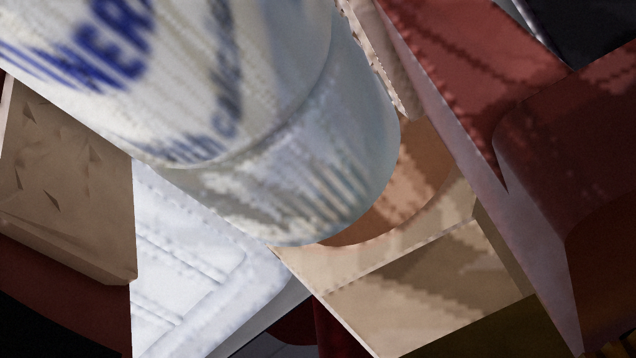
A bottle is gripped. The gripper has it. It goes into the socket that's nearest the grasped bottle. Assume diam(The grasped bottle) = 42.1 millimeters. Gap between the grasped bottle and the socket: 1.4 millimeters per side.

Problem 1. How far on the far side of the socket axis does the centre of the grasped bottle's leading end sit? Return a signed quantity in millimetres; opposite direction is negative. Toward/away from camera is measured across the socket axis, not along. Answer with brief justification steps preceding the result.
Leading end at (309, 158), socket at (372, 175)
Gap along the axis ≈ 19.2 mm
Pushed straight in, it lands at (354, 215)
Its miss has a component of 21.5 px to the near side
Scale that way ≈ 2.25 px/mm
Offset = 21.5 / 2.25 = 9.6 mm
Answer: -9.6

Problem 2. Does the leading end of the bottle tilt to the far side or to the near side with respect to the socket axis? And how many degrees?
23° to the far side

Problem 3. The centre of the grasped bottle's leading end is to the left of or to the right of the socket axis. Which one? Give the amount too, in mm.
9.2 mm left

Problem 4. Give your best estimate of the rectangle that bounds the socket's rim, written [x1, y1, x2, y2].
[298, 114, 457, 246]

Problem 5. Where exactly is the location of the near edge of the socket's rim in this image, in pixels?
(409, 218)

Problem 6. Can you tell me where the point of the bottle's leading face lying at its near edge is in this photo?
(357, 224)

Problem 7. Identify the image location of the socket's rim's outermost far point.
(345, 144)

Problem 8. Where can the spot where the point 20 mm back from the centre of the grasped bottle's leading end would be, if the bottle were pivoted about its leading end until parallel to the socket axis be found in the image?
(253, 87)
